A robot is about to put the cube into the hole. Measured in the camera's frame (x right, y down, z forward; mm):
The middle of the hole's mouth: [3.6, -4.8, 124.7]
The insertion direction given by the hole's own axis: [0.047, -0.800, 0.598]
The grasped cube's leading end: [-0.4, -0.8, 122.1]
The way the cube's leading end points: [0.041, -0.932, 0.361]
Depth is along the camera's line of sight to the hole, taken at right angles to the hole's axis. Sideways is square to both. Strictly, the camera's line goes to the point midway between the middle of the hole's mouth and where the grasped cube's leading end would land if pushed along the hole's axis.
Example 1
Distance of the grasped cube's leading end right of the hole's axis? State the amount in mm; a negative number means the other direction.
-4

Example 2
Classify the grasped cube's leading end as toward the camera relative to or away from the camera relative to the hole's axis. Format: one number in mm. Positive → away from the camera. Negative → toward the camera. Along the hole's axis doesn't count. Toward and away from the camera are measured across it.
0

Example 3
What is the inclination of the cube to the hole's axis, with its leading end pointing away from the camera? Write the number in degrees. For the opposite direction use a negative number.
-16
